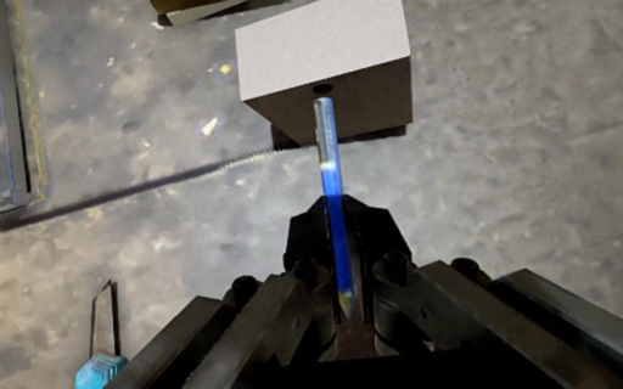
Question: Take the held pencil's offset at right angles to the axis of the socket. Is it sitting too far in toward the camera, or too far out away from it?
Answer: Too far in toward the camera
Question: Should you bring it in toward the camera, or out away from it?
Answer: Out away from it
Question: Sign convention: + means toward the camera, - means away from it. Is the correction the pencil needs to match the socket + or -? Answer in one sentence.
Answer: The correction is -.
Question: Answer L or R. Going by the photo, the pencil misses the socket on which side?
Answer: L
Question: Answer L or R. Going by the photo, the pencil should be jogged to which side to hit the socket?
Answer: R
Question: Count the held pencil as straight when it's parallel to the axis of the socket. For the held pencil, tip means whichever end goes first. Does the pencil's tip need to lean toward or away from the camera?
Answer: It needs to lean away from the camera.
